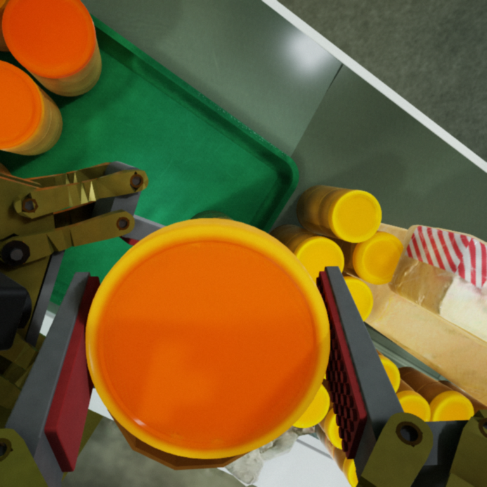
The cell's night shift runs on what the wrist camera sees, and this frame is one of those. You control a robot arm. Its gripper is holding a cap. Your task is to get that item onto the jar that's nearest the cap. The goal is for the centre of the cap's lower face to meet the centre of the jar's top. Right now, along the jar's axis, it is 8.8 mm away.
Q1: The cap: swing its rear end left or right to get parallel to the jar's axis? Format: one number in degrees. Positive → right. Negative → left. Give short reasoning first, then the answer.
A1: Leading end at (210, 331)
10 mm back along its center line: (209, 341)
If it were straight, that would be at (214, 342)
The difference has a component of 4.7 px left
At about 3.26 px/mm, that's 4.7 / 3.26 = 1.4 mm
Its rear end leans asin(1.4 / 10) = 8° that way, so its leading end points right
Final answer: +8
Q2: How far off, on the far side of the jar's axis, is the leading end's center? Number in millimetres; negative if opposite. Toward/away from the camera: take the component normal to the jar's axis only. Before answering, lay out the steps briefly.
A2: Leading end at (210, 331), jar at (204, 383)
Gap along the axis ≈ 8.8 mm
Pushed straight on, it lands at (206, 322)
Its miss has a component of 55.9 px toward the camera
Scale that way ≈ 2.66 px/mm
Offset = 55.9 / 2.66 = 21.0 mm
Final answer: -21.0
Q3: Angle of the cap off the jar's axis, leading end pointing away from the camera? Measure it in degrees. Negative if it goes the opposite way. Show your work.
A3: Leading end at (210, 331)
10 mm back along its center line: (209, 341)
If it were straight, that would be at (214, 342)
The difference has a component of 1.8 px toward the camera
At about 3.04 px/mm, that's 1.8 / 3.04 = 0.6 mm
Its rear end leans asin(0.6 / 10) = 3° that way, so its leading end points away from the camera
Final answer: +3
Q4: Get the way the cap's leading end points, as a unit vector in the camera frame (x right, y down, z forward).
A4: [-0.04, -0.14, 0.99]
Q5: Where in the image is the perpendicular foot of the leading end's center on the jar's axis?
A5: (207, 394)
